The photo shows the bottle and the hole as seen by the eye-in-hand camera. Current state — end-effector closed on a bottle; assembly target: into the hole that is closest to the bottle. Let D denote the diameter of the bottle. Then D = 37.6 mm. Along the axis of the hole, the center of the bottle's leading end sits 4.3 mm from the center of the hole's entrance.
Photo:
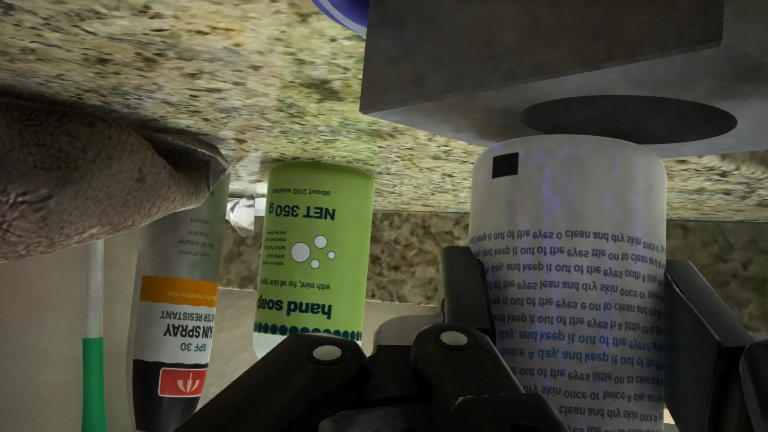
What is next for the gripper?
Tilt the bottle's back end 4° to the far side, pivoting on its leading end. Move the bottle 0.0101 m right and 0.0127 m to the near side. Then push it straight in.
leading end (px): (567, 156)
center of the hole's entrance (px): (624, 122)
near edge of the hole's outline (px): (630, 95)
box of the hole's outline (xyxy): [519, 94, 737, 144]
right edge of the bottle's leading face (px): (660, 157)
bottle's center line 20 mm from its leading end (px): (564, 255)
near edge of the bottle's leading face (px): (566, 130)
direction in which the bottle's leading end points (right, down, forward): [0.07, -0.98, 0.19]
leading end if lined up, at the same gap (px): (623, 145)
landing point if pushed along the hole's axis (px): (569, 135)
